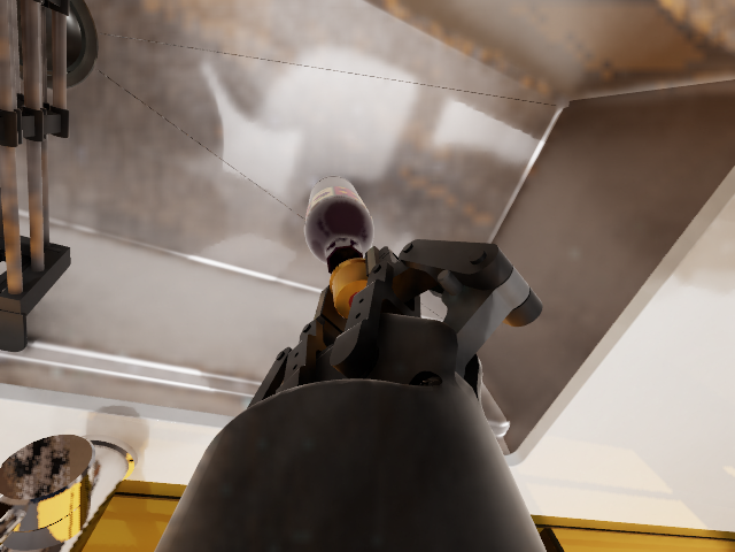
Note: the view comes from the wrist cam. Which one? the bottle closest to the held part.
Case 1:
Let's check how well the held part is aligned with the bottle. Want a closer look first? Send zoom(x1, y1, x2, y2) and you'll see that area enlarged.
zoom(290, 210, 410, 330)
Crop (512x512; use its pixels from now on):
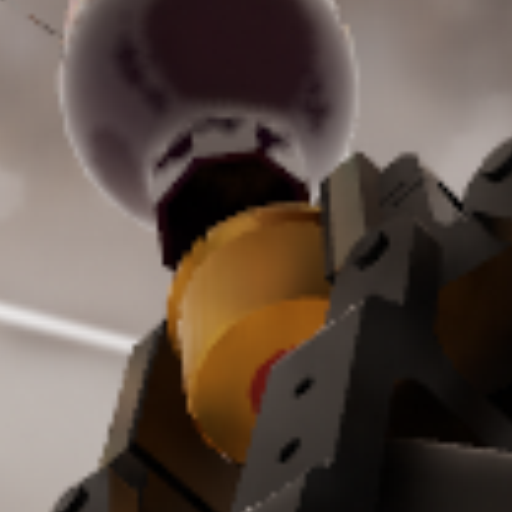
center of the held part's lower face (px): (284, 306)
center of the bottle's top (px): (235, 225)
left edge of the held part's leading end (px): (169, 330)
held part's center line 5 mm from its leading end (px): (288, 325)
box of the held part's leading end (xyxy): [166, 203, 398, 399]
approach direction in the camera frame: [-0.13, -0.42, 0.90]
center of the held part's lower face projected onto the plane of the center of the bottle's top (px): (267, 234)
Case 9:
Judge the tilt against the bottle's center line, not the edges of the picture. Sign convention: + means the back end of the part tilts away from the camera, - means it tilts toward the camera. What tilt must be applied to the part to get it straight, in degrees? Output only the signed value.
-7
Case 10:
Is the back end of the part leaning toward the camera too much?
No
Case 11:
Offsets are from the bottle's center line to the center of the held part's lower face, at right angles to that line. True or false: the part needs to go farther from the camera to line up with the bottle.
False
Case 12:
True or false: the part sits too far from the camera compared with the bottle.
True
